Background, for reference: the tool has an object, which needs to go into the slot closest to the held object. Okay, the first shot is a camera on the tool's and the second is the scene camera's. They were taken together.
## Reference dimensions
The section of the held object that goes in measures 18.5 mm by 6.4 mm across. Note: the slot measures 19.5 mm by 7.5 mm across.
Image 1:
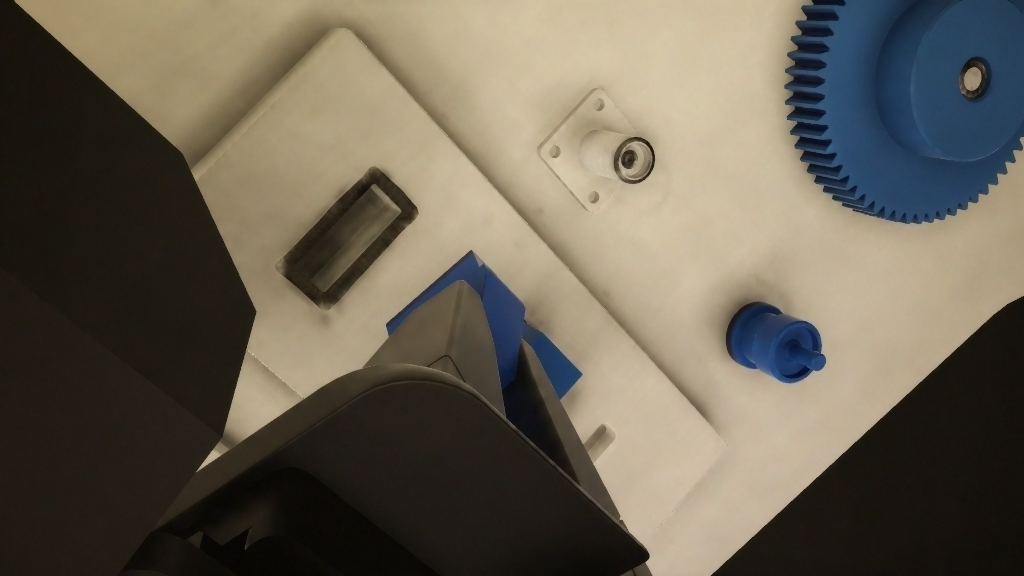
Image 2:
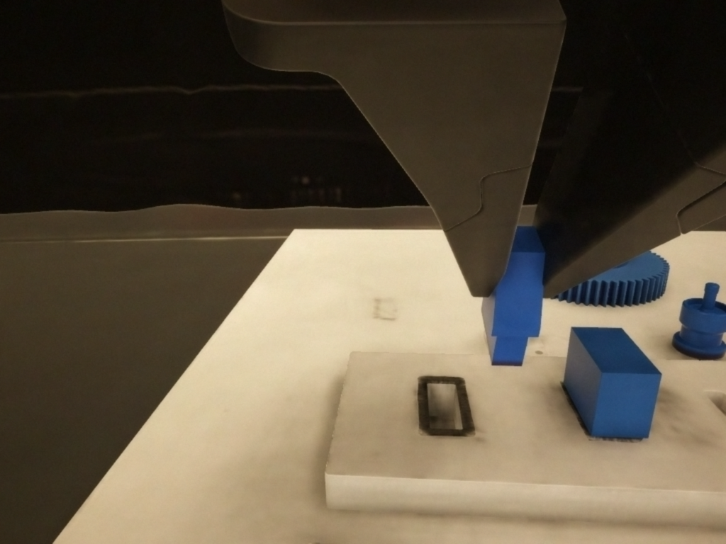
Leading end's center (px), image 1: (441, 299)
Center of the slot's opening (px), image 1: (349, 238)
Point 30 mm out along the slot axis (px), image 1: (406, 276)
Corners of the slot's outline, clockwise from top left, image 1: (374, 181), (404, 212), (325, 294), (293, 265)
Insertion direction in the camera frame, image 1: [-0.40, -0.22, 0.89]
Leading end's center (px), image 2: (500, 336)
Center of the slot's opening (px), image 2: (443, 403)
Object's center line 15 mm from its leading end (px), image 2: (509, 284)
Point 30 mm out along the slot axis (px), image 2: (448, 287)
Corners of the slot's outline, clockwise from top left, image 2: (426, 380), (456, 381), (463, 429), (429, 428)
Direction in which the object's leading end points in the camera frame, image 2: [0.02, 0.81, 0.59]
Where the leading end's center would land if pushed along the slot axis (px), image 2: (494, 399)
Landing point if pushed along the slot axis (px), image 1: (406, 276)
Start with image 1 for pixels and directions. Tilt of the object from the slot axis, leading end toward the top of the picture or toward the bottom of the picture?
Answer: Up
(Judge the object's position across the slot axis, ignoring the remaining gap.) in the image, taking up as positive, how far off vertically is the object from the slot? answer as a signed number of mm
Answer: -7.6 mm
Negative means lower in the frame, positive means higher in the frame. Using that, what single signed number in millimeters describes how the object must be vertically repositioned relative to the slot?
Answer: +7.6 mm
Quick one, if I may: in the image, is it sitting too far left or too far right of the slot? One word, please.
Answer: right
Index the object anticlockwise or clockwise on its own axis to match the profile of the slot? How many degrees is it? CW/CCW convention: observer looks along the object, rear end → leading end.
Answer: 0.8° clockwise
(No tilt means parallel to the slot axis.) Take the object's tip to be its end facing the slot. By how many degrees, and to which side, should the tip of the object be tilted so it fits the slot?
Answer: 11.1° to the left
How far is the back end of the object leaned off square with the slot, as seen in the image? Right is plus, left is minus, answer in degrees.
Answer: -11.1°
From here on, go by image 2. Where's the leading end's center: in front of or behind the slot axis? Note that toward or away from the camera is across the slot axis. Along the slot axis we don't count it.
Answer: Behind
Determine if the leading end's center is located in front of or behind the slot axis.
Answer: Behind
